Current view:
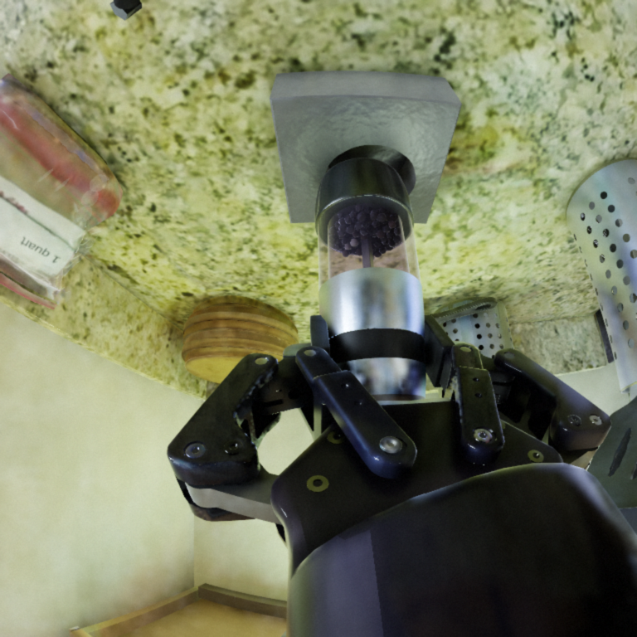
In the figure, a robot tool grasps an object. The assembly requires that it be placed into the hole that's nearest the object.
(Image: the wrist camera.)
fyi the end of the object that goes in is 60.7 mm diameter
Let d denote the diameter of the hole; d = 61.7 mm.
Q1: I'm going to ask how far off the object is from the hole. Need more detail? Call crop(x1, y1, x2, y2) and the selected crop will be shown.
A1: crop(210, 100, 590, 480)
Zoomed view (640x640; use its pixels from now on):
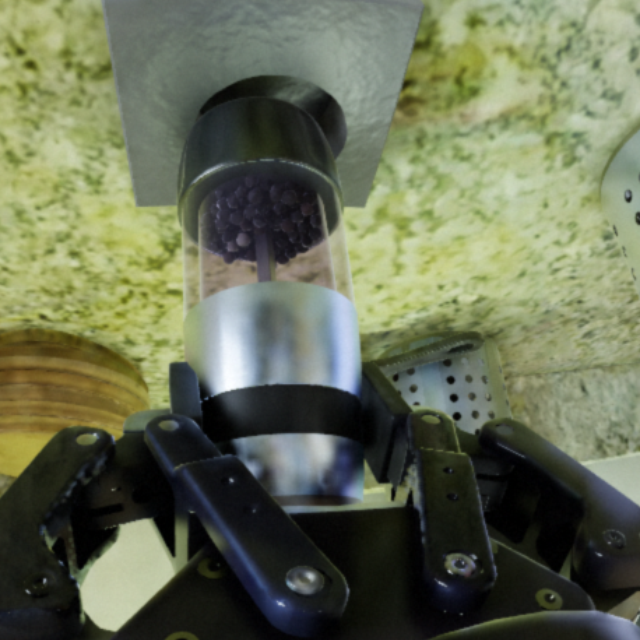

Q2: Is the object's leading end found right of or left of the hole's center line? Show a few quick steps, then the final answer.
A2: Leading end at (254, 146), hole at (270, 136)
Gap along the axis ≈ 3.1 mm
Pushed straight in, it lands at (253, 141)
Its miss has a component of 16.9 px left
Scale that way ≈ 2.51 px/mm
Offset = 16.9 / 2.51 = 6.7 mm
So: left

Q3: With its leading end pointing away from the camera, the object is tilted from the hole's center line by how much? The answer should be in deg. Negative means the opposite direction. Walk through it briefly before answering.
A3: If it were straight, the object would be seen about 43° from end-on
It's seen about 45° from end-on
Its rear end leans 45 - 43 = 2° away from the camera, so its leading end points toward the camera
So: -2
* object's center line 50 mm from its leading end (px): (264, 248)
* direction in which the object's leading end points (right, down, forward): [0.00, -0.92, 0.39]
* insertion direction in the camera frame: [0.01, -0.91, 0.42]
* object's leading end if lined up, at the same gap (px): (271, 142)
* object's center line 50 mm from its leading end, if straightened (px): (263, 245)
